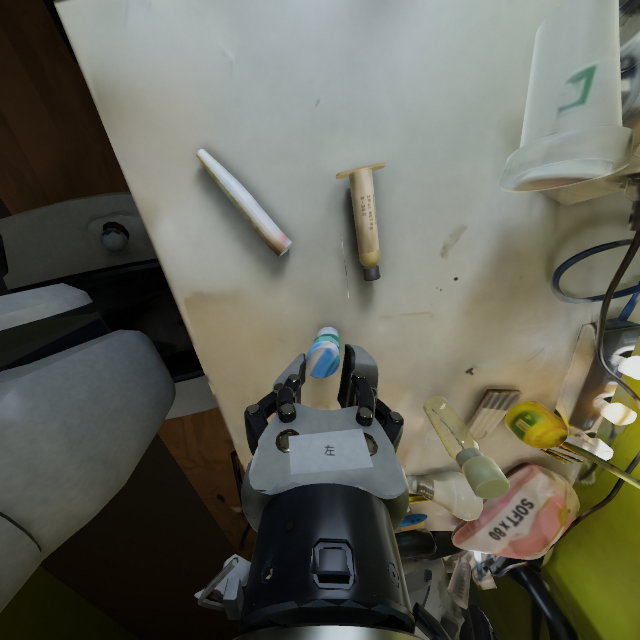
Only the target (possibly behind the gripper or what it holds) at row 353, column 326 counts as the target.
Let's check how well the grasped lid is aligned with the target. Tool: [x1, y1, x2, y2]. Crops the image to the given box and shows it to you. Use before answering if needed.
[280, 300, 380, 400]
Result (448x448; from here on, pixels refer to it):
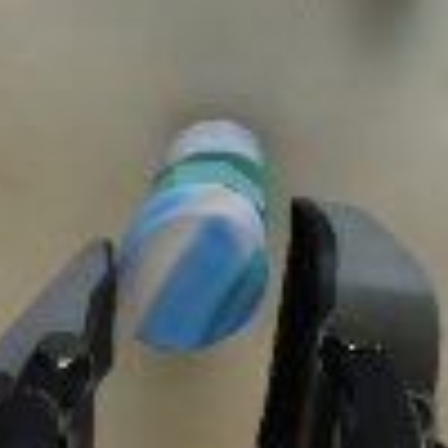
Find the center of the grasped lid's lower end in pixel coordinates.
[191, 249]
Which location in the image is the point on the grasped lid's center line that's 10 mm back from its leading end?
[192, 273]
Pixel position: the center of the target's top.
[206, 238]
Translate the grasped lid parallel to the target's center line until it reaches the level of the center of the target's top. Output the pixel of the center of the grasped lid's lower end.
[191, 237]
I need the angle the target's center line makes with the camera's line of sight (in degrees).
31
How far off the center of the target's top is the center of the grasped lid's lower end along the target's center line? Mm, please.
5.3 mm
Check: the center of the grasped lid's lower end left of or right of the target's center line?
left
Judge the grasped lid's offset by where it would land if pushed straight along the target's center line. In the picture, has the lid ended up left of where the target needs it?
Yes
